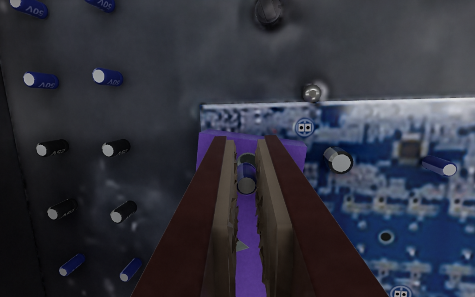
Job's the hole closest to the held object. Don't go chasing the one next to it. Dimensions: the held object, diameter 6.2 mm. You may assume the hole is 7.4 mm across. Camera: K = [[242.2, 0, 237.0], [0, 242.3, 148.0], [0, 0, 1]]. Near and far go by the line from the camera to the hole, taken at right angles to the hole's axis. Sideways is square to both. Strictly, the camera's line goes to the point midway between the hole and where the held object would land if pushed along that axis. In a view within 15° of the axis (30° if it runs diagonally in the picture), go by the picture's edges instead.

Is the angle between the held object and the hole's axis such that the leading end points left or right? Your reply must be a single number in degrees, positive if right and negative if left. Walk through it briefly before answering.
Leading end at (245, 171)
10 mm back along its center line: (246, 184)
If it were straight, that would be at (241, 181)
The difference has a component of 5.7 px right
At about 3.74 px/mm, that's 5.7 / 3.74 = 1.5 mm
Its tail end leans asin(1.5 / 10) = 9° that way, so its leading end points left
=> -9
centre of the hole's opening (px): (248, 164)
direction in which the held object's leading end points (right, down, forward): [0.01, -0.25, 0.97]
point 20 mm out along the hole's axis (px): (240, 183)
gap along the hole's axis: 8.7 mm
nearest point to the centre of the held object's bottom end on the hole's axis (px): (245, 171)
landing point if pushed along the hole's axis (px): (248, 164)
